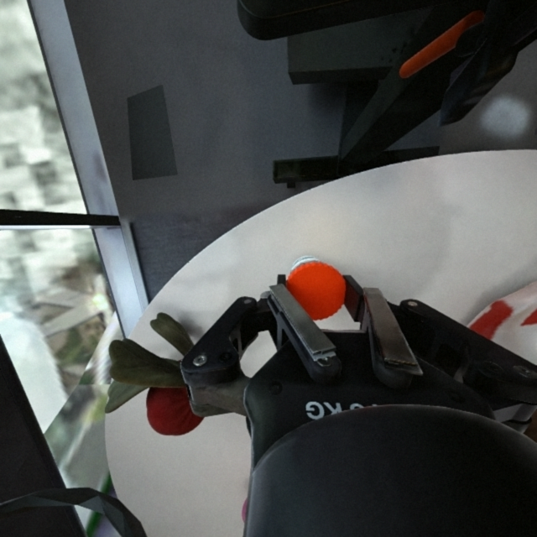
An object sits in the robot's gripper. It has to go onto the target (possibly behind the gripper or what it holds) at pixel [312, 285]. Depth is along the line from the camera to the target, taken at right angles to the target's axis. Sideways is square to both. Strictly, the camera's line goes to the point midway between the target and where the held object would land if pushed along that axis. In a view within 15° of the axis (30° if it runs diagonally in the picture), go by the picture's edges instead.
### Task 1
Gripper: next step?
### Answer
Tilt the object's rear end 6° toward the camera, pivoting on its leading end. Move the object 2 mm toward the camera. Then slide it straight on.
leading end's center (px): (313, 290)
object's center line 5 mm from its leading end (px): (314, 292)
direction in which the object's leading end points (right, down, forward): [0.05, -0.31, 0.95]

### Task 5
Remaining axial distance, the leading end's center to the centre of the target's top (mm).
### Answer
Hard to tell at this size: probably 0 to 16 mm. A closer look would help.
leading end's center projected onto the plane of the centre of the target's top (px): (313, 287)
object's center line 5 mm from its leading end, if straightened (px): (314, 292)
